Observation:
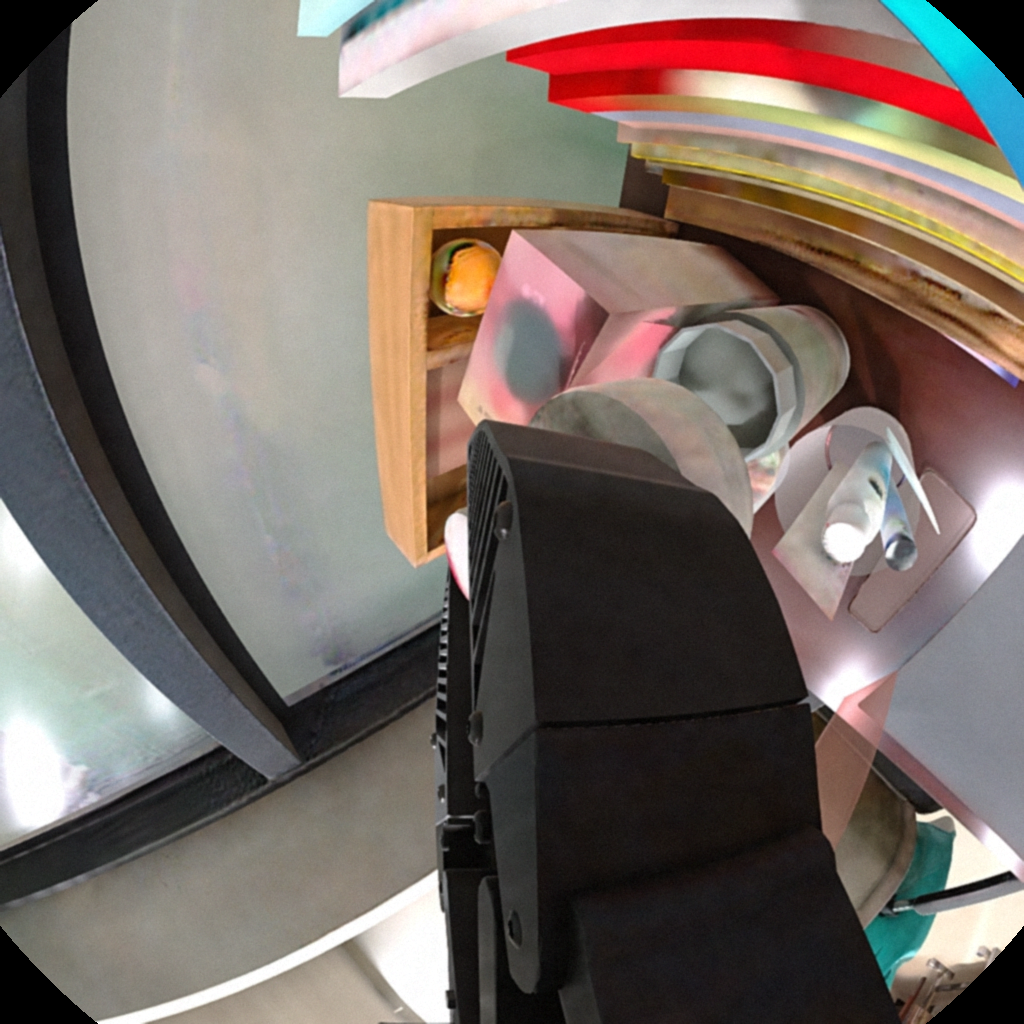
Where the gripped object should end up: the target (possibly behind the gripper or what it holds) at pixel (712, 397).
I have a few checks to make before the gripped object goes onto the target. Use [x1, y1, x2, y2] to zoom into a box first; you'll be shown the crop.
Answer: [420, 270, 950, 800]
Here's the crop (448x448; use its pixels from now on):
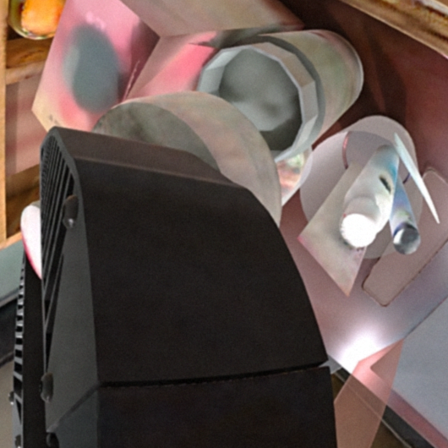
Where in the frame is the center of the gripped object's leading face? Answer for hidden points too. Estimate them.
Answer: (193, 189)
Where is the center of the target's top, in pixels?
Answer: (246, 108)
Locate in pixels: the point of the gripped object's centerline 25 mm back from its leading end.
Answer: (136, 211)
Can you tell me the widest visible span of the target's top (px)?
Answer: 125
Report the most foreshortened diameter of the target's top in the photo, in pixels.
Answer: 105
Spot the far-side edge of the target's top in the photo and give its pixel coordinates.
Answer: (205, 134)
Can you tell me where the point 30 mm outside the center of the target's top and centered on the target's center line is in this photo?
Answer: (212, 124)
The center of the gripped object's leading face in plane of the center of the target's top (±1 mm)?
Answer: No
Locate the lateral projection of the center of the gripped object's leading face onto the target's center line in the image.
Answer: (163, 147)
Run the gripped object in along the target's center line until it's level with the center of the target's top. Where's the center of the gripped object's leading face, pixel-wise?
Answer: (269, 138)
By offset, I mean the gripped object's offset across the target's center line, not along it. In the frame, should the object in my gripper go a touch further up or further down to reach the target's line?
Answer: up
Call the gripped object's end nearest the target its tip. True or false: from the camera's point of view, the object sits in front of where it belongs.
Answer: True
